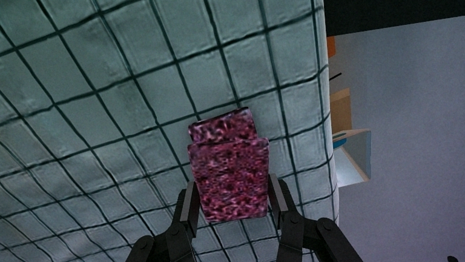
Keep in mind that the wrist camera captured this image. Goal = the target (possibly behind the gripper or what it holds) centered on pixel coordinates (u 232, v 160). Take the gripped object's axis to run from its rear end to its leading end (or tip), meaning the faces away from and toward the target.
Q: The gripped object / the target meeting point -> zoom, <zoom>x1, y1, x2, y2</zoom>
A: <zoom>140, 40, 350, 250</zoom>
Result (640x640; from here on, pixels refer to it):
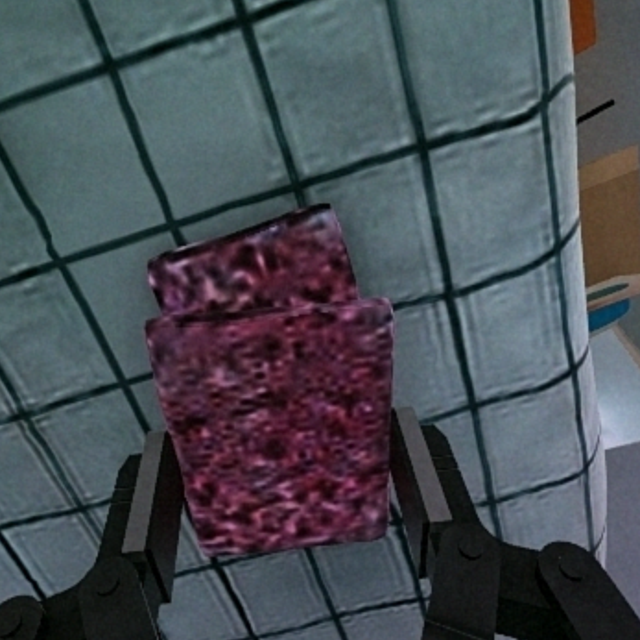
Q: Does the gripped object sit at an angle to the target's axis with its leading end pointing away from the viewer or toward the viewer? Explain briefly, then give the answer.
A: Leading end at [283, 437]
10 mm back along its center line: [285, 466]
If it were straight, that would be at [284, 462]
The difference has a component of 3.7 px away from the viewer
At about 2.87 px/mm, that's 3.7 / 2.87 = 1.3 mm
Its rear end leans asin(1.3 / 10) = 7° that way, so its leading end points toward the viewer
=> toward
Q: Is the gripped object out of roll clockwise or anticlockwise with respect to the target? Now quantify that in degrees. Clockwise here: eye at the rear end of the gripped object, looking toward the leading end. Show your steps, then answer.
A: Across its leading end, its midline runs from [177, 448] to [389, 427]
Matched to the target, that would run from [183, 463] to [387, 411]
So it's rolled about 12° clockwise
=> 12° clockwise
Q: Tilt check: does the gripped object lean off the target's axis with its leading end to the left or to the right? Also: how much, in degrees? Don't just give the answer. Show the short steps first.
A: Leading end at [283, 437]
10 mm back along its center line: [285, 466]
If it were straight, that would be at [284, 462]
The difference has a component of 0.9 px to the right
At about 3.68 px/mm, that's 0.9 / 3.68 = 0.2 mm
Its rear end leans asin(0.2 / 10) = 1° that way, so its leading end points to the left
=> 1° left
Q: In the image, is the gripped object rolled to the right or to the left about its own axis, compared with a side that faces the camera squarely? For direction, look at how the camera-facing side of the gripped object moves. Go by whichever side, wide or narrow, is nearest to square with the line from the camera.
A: left
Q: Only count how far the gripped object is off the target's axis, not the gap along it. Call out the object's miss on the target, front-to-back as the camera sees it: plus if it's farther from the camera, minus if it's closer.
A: +6.3 mm
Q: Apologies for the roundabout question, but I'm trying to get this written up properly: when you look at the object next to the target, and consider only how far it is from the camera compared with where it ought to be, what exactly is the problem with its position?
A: It's too far from the camera
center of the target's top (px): [282, 366]
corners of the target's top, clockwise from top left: [137, 265], [334, 204], [404, 450], [242, 493]
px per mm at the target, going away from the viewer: 2.6
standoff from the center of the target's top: 27.6 mm
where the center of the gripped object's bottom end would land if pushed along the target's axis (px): [281, 382]
